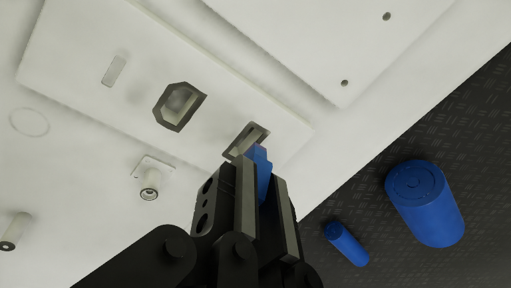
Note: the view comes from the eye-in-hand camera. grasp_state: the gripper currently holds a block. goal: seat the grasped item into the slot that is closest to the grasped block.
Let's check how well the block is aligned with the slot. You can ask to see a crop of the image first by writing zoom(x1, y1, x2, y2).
zoom(200, 70, 300, 170)
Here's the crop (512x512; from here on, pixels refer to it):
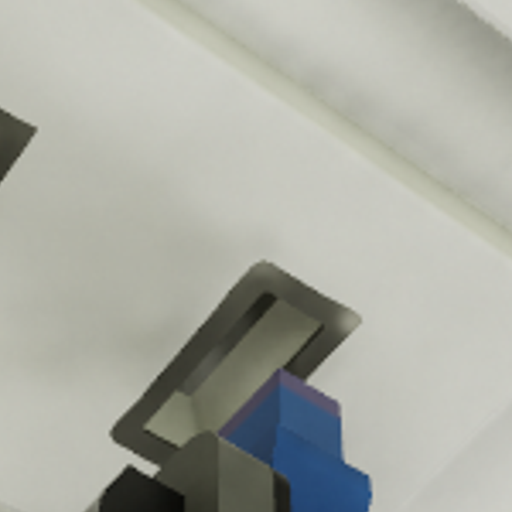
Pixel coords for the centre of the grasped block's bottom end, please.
(245,450)
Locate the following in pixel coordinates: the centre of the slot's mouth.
(231,379)
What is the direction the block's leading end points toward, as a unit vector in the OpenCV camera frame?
[-0.01, -0.62, 0.78]
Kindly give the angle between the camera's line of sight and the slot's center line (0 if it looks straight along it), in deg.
37
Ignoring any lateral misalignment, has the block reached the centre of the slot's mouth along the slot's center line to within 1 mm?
no
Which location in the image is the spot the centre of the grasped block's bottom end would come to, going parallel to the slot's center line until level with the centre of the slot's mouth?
(227,362)
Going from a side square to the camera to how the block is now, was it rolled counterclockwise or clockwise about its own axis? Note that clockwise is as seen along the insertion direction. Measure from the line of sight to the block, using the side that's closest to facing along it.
clockwise
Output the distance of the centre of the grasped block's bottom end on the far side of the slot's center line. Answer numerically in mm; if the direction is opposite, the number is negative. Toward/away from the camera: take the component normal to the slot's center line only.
-2.0
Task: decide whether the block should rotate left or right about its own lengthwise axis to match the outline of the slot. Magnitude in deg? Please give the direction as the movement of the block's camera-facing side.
2° right
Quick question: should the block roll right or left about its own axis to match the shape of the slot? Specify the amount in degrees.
2° right
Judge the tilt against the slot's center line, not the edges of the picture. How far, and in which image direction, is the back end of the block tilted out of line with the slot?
8° to the left
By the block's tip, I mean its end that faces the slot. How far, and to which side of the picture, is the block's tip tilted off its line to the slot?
8° to the right
